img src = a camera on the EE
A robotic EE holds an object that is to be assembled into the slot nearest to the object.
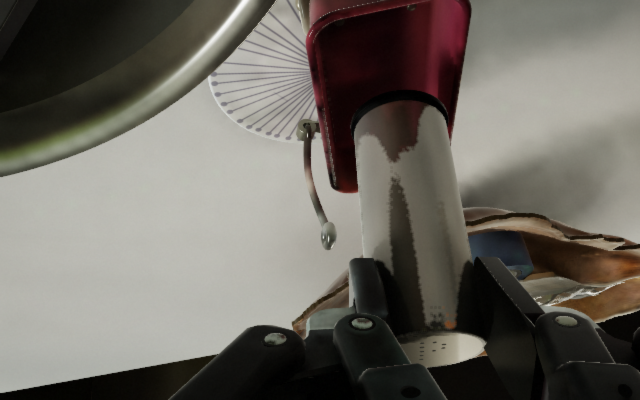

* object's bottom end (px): x=398, y=122
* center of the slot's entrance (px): x=389, y=114
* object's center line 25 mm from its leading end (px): x=406, y=180
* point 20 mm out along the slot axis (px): x=402, y=160
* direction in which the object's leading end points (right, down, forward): [-0.03, -0.84, 0.54]
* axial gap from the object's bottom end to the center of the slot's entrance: 0.43 cm
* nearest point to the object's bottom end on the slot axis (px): x=392, y=123
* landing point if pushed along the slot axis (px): x=395, y=112
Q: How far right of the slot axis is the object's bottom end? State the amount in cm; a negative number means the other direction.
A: +0.22
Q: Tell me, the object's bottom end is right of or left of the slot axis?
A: right
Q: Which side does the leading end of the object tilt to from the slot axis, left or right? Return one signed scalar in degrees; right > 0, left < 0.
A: +7
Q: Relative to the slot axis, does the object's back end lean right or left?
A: left
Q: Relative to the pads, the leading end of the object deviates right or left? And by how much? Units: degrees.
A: 1° left
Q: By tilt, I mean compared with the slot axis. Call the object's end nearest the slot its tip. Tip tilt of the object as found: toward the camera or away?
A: As found, the tip is tilted 5° away from the camera.
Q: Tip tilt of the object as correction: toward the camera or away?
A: As correction, the tip should be tilted 5° toward the camera.
